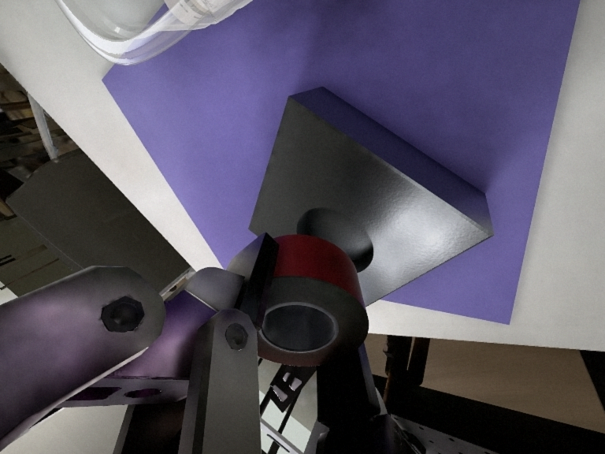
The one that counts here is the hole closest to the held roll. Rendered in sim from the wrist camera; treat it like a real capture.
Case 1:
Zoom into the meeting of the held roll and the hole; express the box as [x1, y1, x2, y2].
[170, 110, 420, 360]
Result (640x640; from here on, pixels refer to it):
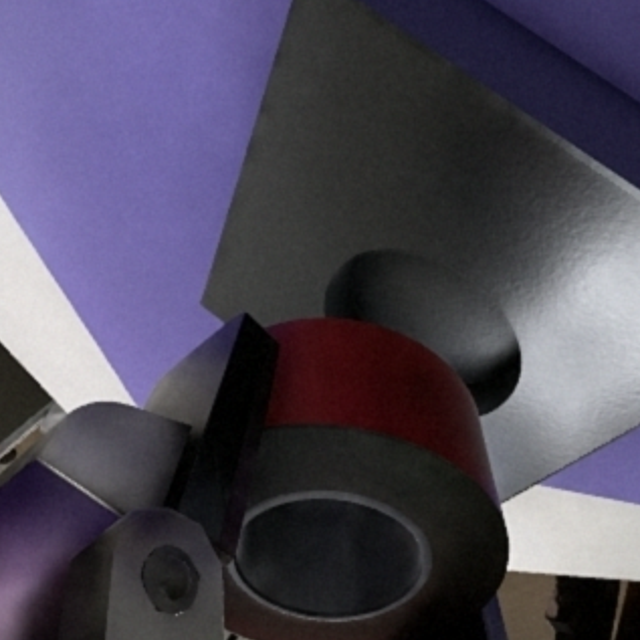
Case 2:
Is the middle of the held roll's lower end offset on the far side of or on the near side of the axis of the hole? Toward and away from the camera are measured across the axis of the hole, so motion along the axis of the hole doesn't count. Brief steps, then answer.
Leading end at (334, 437), hole at (413, 341)
Gap along the axis ≈ 43.0 mm
Pushed straight in, it lands at (422, 303)
Its miss has a component of 36.9 px to the near side
Scale that way ≈ 2.97 px/mm
Offset = 36.9 / 2.97 = 12.4 mm
So: near side
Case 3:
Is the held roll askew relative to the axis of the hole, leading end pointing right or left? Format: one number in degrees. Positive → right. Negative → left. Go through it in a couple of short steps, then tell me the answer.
Leading end at (334, 437)
20 mm back along its center line: (326, 533)
If it were straight, that would be at (272, 530)
The difference has a component of 46.8 px right
At about 6.61 px/mm, that's 46.8 / 6.61 = 7.1 mm
Its back end leans asin(7.1 / 20) = 21° that way, so its leading end points left
So: -21
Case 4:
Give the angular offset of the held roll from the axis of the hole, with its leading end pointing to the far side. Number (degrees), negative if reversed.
17
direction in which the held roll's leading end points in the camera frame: [0.05, -0.51, 0.86]
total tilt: 27 degrees
